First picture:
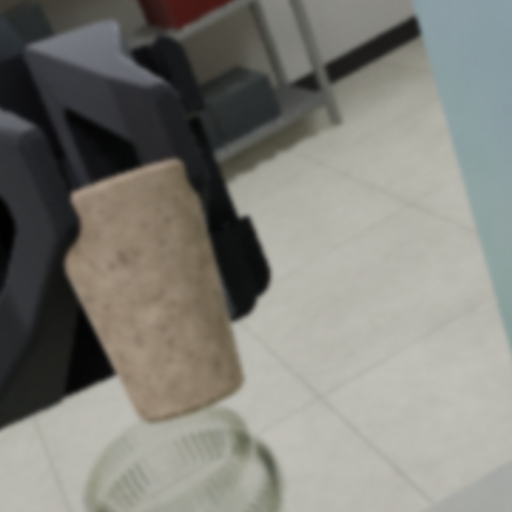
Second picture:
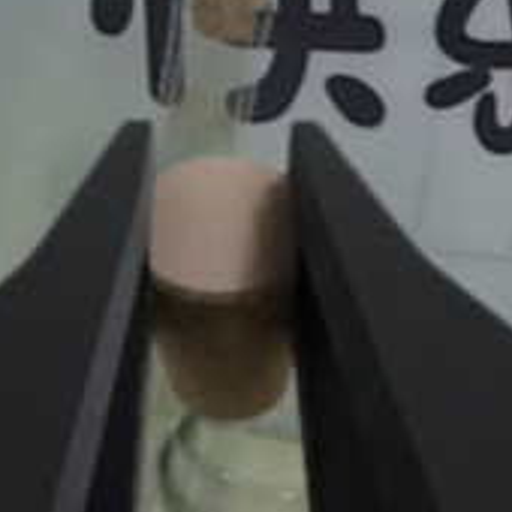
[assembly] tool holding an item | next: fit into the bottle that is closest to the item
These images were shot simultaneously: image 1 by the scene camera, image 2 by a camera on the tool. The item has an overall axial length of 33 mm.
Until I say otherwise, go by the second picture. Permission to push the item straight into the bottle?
No. Tilt the item's top 7° right and 21° to the far side, pivoting on its leading end. Move the item 8.3 mm right and 1.5 mm to the near side. Then slide it straight in.
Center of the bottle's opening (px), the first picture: (160,456)
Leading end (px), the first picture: (193,403)
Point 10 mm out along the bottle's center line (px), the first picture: (131,406)
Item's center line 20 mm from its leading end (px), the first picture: (146,275)
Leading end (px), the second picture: (230,374)
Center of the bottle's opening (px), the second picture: (279,427)
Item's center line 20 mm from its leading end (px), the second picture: (225,290)
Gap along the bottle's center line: 6.5 mm
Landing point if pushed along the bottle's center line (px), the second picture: (222,407)
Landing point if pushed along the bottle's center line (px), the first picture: (210,436)
